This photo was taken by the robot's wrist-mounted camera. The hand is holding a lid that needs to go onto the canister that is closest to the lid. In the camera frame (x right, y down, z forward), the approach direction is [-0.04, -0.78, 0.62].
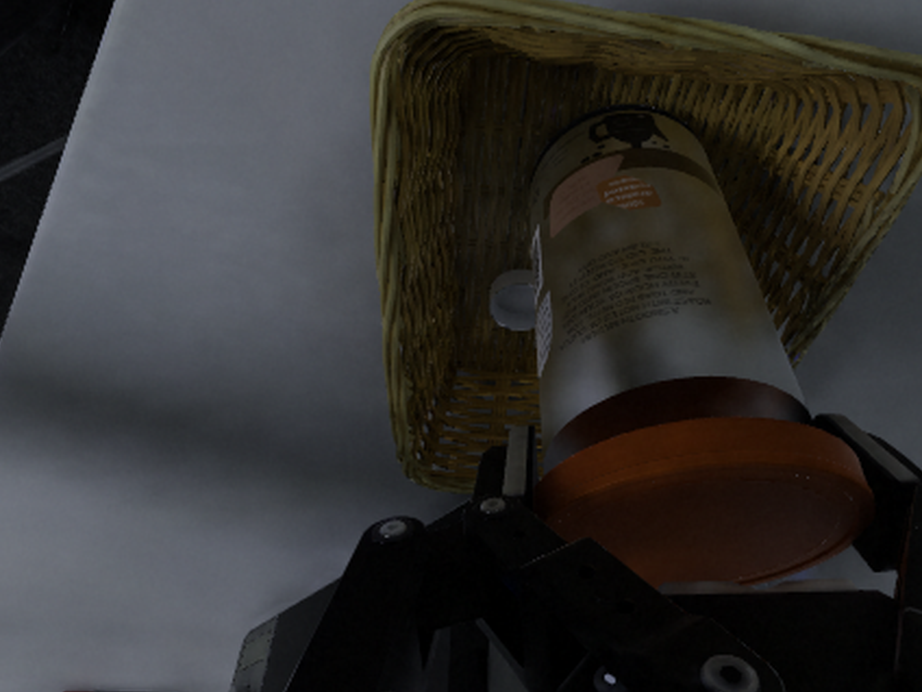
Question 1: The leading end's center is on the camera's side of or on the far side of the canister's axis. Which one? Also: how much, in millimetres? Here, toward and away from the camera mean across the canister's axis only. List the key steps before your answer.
Leading end at (686, 505), canister at (675, 462)
Gap along the axis ≈ 19.6 mm
Pushed straight on, it lands at (671, 436)
Its miss has a component of 25.3 px towards the camera
Scale that way ≈ 2.01 px/mm
Offset = 25.3 / 2.01 = 12.6 mm
Answer: 12.6 mm to the camera's side

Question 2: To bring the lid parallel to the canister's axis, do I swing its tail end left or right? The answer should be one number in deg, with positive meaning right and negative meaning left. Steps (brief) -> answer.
Leading end at (686, 505)
10 mm back along its center line: (694, 545)
If it were straight, that would be at (695, 544)
The difference has a component of 0.9 px left
At about 4.51 px/mm, that's 0.9 / 4.51 = 0.2 mm
Its tail end leans asin(0.2 / 10) = 1° that way, so its leading end points right
Answer: 1

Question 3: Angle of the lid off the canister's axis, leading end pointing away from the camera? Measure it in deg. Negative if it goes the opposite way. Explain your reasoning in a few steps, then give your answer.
If it were straight, the lid would be seen about 63° from end-on
It's seen about 66° from end-on
Its tail end leans 66 - 63 = 3° away from the camera, so its leading end points towards the camera
Answer: -3

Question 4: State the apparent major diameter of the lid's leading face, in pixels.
336

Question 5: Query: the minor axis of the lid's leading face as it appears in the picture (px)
140

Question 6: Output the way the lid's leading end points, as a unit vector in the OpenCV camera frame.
[-0.03, -0.81, 0.59]
